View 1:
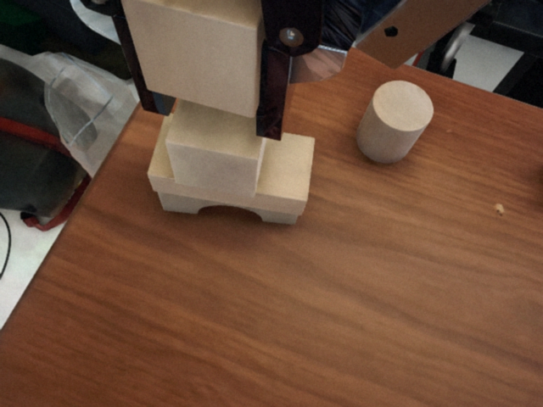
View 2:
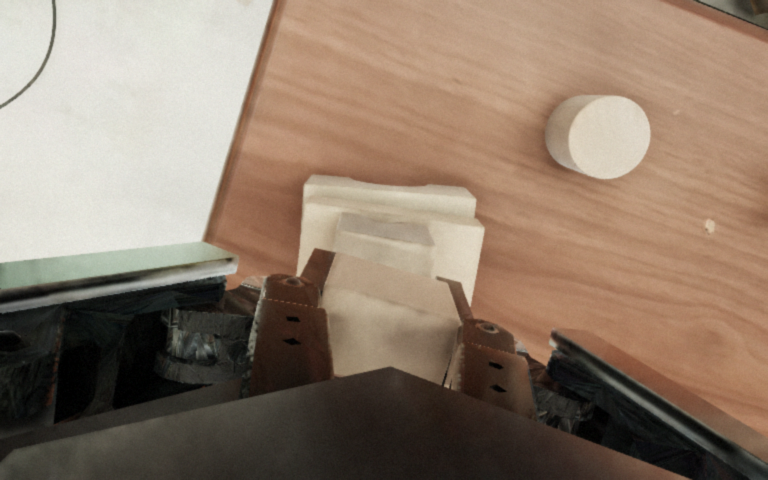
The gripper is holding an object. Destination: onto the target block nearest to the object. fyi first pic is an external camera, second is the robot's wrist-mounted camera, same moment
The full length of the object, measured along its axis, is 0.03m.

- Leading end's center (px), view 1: [217, 64]
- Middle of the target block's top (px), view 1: [221, 111]
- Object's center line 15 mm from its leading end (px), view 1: [214, 20]
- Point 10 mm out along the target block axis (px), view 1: [220, 91]
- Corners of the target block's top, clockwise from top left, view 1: [187, 67], [274, 84], [258, 159], [163, 141]
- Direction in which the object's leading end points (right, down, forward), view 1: [-0.06, 0.43, 0.90]
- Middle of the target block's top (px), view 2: [378, 286]
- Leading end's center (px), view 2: [377, 319]
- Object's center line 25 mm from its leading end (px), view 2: [375, 357]
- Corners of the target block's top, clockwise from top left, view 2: [335, 228], [438, 246], [419, 341], [319, 326]
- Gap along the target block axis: 0.023 m
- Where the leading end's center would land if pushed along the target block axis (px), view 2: [376, 291]
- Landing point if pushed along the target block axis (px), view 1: [219, 115]
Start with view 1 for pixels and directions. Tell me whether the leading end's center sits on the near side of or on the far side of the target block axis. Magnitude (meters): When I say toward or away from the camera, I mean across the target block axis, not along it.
Near side, 0.001 m
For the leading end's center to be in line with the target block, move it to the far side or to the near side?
Far side
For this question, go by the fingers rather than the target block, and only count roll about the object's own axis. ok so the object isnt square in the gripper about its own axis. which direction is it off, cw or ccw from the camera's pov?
cw
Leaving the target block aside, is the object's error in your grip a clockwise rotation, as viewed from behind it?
Yes
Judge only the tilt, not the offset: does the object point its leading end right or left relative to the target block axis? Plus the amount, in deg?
Right, 1°
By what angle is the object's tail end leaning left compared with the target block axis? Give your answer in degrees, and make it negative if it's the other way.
1
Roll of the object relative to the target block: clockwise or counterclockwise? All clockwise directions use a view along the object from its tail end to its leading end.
Clockwise
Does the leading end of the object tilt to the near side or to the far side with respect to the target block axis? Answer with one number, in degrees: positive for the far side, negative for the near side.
-1
